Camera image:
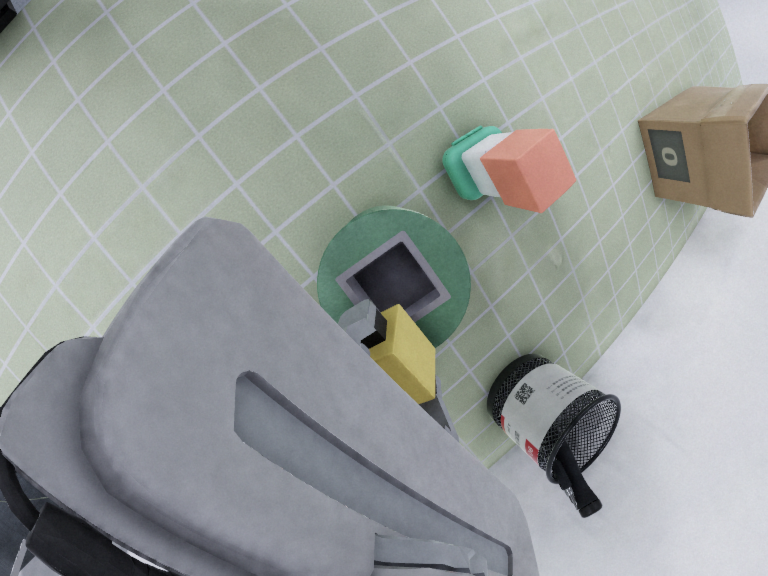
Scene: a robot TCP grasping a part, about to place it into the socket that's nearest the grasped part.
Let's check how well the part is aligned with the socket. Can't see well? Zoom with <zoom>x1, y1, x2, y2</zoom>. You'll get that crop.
<zoom>270, 190, 530, 450</zoom>
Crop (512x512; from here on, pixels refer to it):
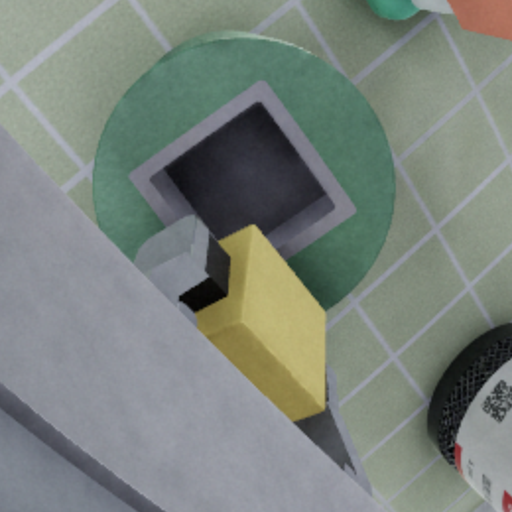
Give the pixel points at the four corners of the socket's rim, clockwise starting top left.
[148, 178], [259, 98], [337, 208], [226, 282]
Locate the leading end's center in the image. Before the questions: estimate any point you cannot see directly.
[235, 294]
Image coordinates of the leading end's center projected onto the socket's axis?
[241, 201]
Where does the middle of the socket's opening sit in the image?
[242, 193]
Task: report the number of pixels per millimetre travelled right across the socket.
3.9
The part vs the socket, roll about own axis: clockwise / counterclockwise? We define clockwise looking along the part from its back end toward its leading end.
Clockwise
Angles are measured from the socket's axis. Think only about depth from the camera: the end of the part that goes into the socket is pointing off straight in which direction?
Toward the camera
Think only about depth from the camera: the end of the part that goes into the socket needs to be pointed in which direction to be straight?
Away from the camera
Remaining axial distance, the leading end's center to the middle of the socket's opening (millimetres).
Hard to tell when looking along the axis: about 0 to 20 mm. A look from the side would settle it.
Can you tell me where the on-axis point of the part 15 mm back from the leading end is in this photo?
[228, 335]
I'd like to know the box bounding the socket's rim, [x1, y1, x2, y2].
[148, 98, 337, 282]
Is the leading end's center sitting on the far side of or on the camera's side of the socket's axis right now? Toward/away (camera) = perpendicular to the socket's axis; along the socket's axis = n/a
Far side
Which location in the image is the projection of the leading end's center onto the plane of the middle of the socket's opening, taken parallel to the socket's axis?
[236, 282]
